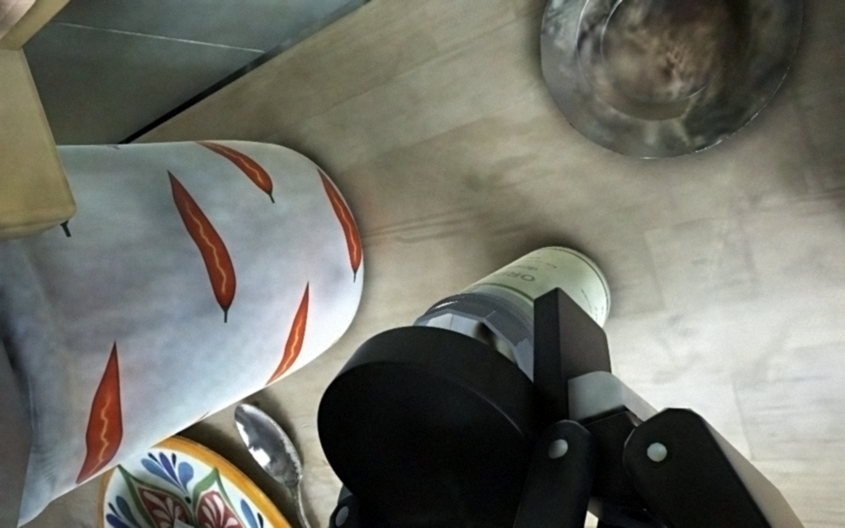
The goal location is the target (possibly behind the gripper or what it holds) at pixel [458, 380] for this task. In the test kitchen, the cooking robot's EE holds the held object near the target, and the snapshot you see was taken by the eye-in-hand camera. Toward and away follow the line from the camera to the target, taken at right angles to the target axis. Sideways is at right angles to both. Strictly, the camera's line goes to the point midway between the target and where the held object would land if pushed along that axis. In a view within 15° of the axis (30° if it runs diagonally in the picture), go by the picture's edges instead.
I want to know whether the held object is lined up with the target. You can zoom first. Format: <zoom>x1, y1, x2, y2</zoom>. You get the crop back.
<zoom>300, 38, 790, 528</zoom>
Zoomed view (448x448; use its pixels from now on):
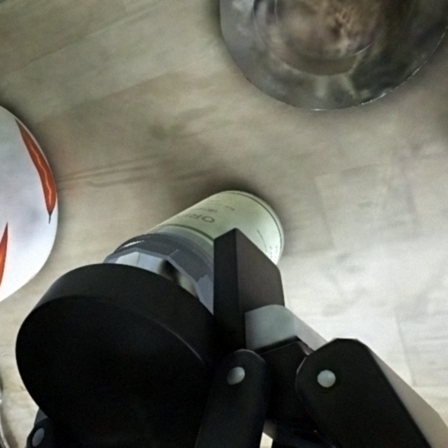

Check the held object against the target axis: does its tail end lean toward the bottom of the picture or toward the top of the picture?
down

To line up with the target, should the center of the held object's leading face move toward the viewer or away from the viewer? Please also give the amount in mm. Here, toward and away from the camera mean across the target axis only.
away, 15.7 mm
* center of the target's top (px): x=145, y=313
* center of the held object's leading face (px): x=130, y=347
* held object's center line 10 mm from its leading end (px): x=116, y=376
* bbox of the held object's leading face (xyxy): [40, 262, 233, 422]
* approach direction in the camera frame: [0.50, -0.21, 0.84]

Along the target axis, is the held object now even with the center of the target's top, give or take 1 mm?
no
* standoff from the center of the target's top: 36.4 mm
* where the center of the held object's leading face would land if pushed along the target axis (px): x=185, y=296
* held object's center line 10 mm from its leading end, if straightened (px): x=110, y=366
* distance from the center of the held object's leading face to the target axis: 16.4 mm
